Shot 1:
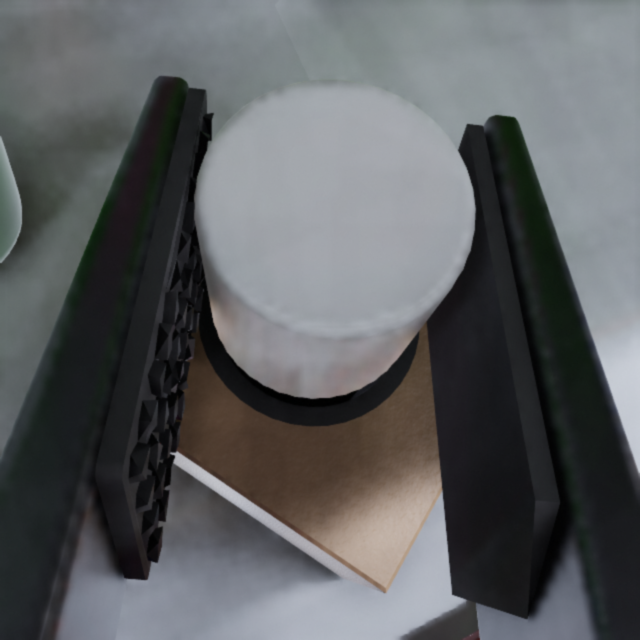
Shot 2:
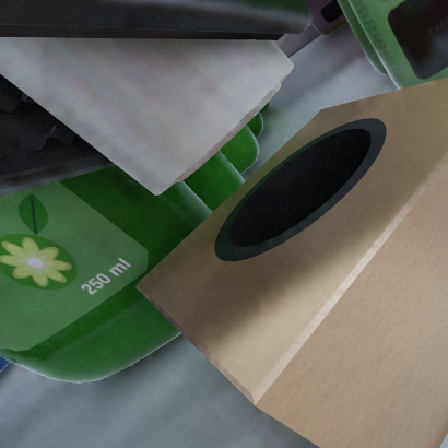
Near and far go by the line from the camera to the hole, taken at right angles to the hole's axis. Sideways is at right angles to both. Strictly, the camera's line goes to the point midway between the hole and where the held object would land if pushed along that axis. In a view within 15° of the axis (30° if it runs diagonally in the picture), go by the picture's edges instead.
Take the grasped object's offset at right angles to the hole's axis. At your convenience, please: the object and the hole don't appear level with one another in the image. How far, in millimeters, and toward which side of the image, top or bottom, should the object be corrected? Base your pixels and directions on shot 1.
Toward the top, 2.0 mm
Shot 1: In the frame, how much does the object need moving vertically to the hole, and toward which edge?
2.0 mm, toward the top edge
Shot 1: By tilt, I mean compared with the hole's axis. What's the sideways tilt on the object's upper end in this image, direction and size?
Left, 7°
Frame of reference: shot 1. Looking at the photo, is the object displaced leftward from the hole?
Yes
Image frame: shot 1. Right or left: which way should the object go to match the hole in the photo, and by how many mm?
Right, 2.4 mm
